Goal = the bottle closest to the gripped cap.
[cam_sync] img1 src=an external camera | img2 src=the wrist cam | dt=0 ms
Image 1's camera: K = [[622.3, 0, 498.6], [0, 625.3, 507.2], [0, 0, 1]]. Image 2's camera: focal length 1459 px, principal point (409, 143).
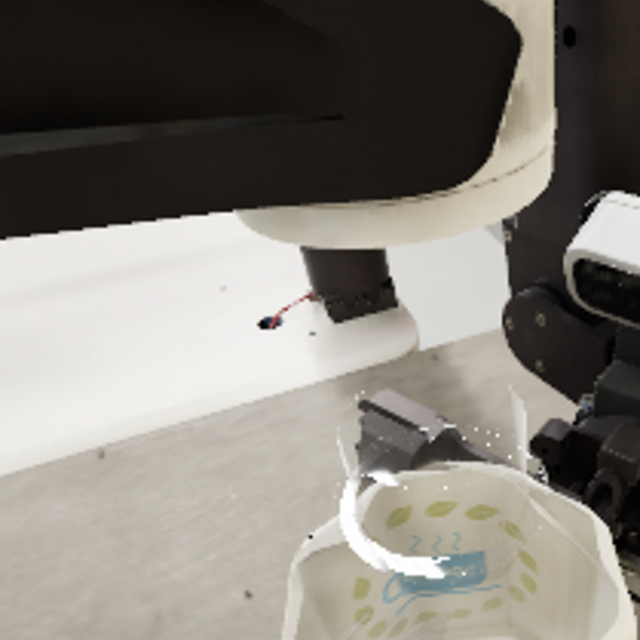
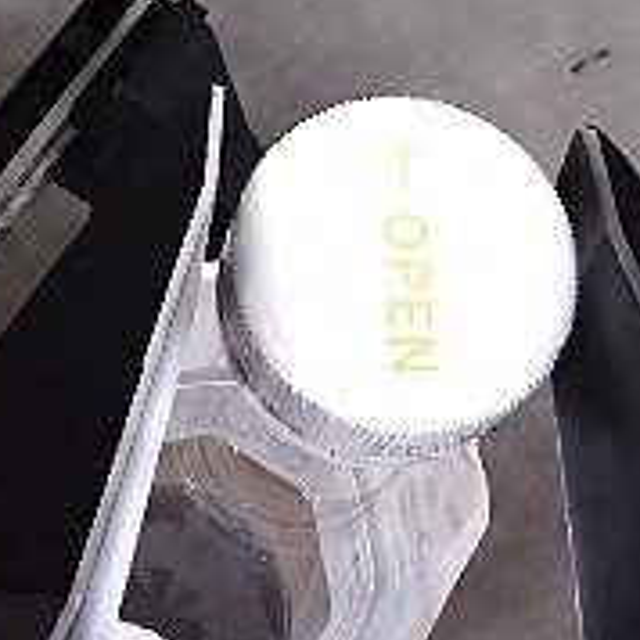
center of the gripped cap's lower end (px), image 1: (394, 180)
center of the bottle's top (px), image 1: (432, 421)
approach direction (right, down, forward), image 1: [0.03, 0.66, 0.75]
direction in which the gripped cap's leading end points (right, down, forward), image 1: [0.06, 0.69, 0.72]
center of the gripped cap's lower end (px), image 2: (378, 307)
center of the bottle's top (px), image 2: (325, 387)
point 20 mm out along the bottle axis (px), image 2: (364, 331)
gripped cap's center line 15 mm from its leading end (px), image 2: (411, 255)
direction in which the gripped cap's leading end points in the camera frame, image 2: [-0.20, 0.39, 0.90]
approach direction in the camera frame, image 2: [-0.24, 0.42, 0.88]
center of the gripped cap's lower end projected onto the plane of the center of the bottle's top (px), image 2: (319, 392)
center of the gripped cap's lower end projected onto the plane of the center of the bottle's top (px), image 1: (428, 417)
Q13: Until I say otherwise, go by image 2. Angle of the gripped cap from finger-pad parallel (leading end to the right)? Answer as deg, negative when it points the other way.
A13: 0
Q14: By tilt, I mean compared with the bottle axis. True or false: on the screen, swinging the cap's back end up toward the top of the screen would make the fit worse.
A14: False
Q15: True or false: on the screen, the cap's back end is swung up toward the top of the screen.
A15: False
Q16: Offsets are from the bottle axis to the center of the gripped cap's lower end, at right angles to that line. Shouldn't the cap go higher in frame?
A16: Yes
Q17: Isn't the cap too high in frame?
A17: No
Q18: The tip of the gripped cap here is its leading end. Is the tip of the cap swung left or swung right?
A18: It's swung right.
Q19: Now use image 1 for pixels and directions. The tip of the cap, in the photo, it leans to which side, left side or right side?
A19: right
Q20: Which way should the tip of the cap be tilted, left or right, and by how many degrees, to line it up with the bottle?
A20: Left, 2 degrees
